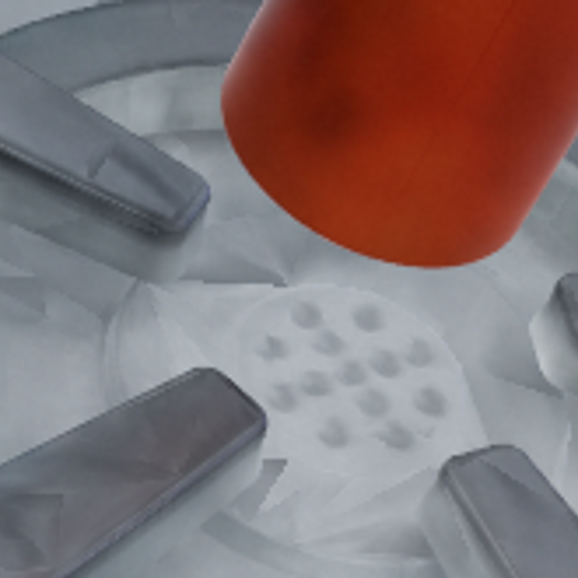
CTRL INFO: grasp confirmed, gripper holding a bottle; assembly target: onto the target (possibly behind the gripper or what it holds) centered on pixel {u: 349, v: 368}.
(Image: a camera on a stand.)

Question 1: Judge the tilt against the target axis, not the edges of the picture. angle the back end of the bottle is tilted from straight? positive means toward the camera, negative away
-4.9°
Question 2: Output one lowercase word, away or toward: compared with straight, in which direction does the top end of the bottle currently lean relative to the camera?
away
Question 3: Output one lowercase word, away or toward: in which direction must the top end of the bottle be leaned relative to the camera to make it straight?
toward
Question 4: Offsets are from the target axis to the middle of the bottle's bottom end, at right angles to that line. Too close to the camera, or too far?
Too close.
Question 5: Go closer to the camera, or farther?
Farther.
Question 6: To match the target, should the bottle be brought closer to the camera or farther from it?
Farther
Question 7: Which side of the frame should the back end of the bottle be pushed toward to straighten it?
Left
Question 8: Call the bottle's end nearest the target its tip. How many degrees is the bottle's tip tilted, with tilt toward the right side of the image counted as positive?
-7.1°
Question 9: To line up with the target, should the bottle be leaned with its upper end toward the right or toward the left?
Its upper end should be leaned toward the left.
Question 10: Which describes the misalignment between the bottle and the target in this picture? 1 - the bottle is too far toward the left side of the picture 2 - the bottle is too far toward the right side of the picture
1
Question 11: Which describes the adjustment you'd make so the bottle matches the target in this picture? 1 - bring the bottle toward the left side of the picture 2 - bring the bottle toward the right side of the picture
2
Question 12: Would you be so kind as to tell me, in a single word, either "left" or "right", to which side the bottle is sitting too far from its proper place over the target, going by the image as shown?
left
